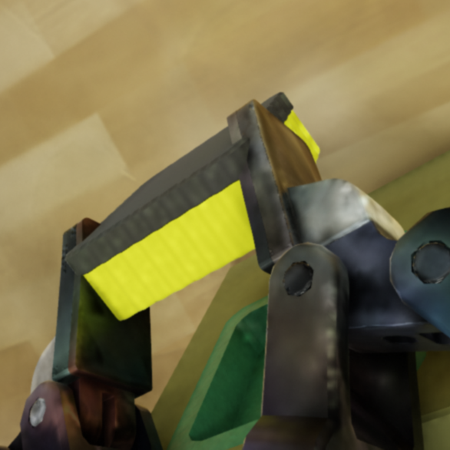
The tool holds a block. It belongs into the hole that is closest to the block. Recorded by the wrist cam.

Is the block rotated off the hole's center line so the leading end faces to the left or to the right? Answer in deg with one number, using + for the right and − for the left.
1

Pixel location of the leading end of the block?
x=226, y=230

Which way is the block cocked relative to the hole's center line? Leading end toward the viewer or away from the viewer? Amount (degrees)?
1° away

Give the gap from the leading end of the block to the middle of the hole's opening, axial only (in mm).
31.1

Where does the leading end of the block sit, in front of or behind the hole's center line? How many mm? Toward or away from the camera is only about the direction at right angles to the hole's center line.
2.7 mm behind

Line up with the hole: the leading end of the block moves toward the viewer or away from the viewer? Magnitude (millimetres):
2.7 mm toward

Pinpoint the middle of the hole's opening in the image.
x=298, y=335

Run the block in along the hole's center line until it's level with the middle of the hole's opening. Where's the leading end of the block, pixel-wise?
x=297, y=330

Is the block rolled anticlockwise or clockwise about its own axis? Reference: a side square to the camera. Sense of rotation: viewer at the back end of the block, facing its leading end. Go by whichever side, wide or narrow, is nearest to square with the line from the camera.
Clockwise

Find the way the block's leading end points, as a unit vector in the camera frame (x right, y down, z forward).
[0.58, 0.81, 0.09]
